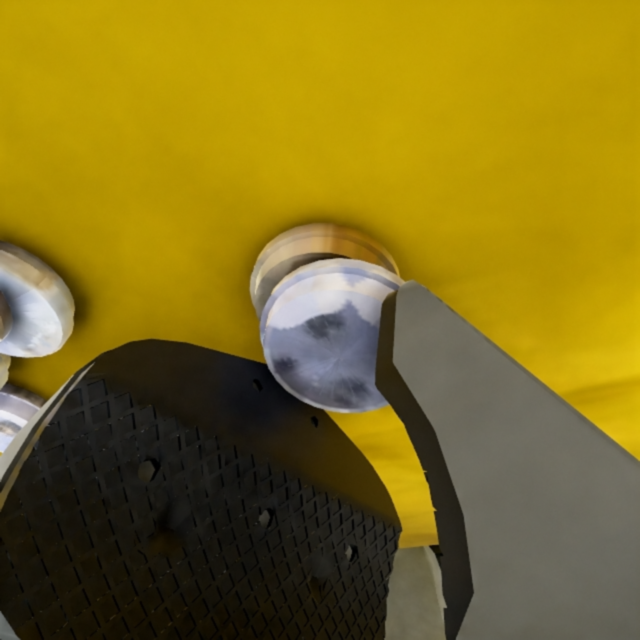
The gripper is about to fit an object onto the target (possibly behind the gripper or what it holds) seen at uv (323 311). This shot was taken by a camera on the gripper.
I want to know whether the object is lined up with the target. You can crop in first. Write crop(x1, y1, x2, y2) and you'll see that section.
crop(170, 110, 530, 470)
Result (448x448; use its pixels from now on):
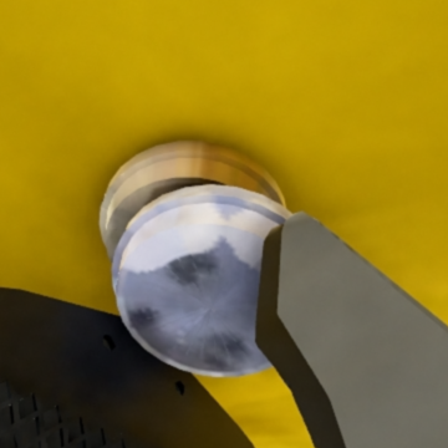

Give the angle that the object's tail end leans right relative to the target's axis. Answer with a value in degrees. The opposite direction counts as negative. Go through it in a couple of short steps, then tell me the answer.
Leading end at [218, 275]
10 mm back along its center line: [207, 328]
If it were straight, that would be at [214, 336]
The difference has a component of 7.5 px left
At about 8.96 px/mm, that's 7.5 / 8.96 = 0.8 mm
Its tail end leans asin(0.8 / 10) = 5° that way, so its leading end points right
So: -5

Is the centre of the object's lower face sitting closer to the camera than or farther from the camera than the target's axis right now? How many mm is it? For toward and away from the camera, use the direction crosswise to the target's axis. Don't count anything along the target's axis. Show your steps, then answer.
Leading end at [218, 275], target at [190, 250]
Gap along the axis ≈ 4.6 mm
Pushed straight on, it lands at [219, 250]
Its miss has a component of 2.3 px closer to the camera
Scale that way ≈ 5.63 px/mm
Offset = 2.3 / 5.63 = 0.4 mm
So: 0.4 mm closer

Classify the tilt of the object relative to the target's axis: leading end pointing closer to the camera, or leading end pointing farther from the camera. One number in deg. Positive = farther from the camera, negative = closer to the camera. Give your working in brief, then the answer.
If it were straight, the object would be seen about 44° from end-on
It's seen about 37° from end-on
Its tail end leans 44 - 37 = 7° closer to the camera, so its leading end points farther from the camera
So: +7

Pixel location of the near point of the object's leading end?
[229, 183]

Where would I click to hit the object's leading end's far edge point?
[209, 348]

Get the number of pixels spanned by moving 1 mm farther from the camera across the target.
5.6

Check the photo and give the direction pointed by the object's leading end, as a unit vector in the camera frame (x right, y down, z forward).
[0.16, -0.57, 0.80]
